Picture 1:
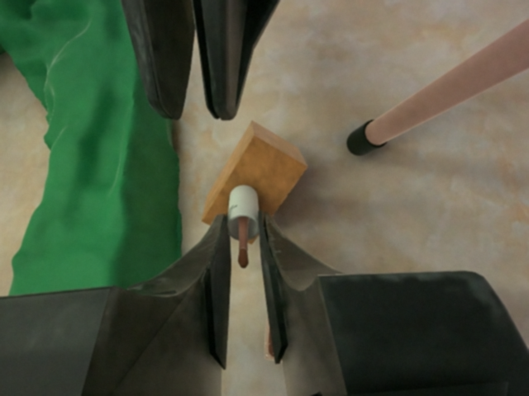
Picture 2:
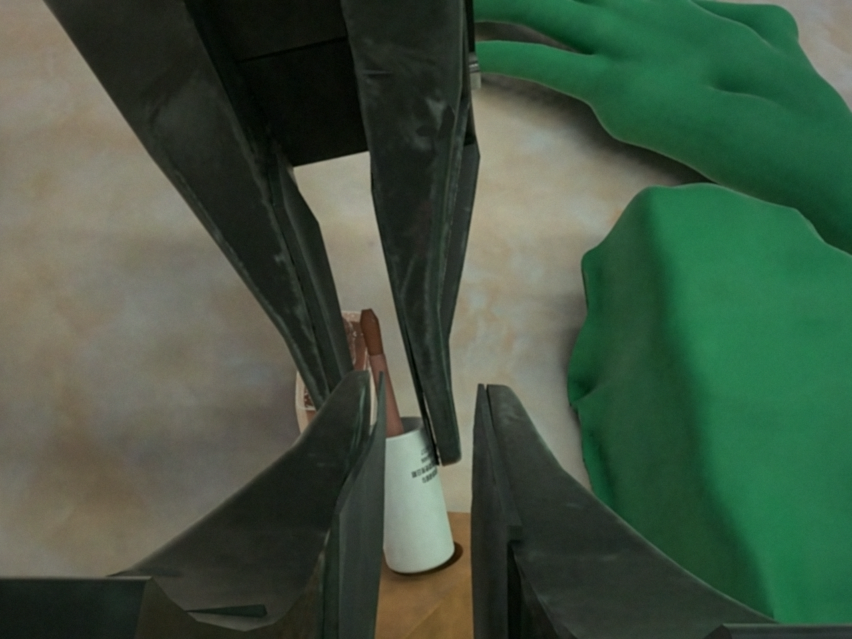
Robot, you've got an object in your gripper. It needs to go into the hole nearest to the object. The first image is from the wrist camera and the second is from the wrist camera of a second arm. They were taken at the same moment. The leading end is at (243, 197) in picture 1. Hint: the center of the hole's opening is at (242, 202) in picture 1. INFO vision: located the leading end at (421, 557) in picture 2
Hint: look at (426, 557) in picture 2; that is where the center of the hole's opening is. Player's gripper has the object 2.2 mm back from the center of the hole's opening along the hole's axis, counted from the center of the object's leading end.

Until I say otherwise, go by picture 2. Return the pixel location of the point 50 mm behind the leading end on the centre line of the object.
(374, 345)

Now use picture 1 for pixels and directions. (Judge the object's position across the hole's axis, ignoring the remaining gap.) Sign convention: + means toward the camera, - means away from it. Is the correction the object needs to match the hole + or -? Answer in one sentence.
The correction is -.

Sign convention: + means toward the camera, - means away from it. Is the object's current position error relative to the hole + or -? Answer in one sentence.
The error is +.

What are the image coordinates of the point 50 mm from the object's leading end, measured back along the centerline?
(243, 253)

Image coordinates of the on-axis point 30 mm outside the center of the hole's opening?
(243, 231)

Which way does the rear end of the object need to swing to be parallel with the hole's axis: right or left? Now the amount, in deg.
Right, 0.6 degrees

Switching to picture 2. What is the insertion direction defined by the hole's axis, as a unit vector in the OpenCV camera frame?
[0.21, 0.96, 0.20]

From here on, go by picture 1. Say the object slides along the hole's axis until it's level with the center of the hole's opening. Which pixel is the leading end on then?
(243, 195)

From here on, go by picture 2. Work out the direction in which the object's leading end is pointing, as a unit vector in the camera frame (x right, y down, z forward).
[0.20, 0.96, 0.19]

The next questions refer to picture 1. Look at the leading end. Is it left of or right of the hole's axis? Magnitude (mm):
Right, 0.4 mm

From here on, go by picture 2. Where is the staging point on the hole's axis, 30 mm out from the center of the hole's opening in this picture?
(397, 435)

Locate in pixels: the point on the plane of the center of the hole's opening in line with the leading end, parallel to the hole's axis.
(423, 567)
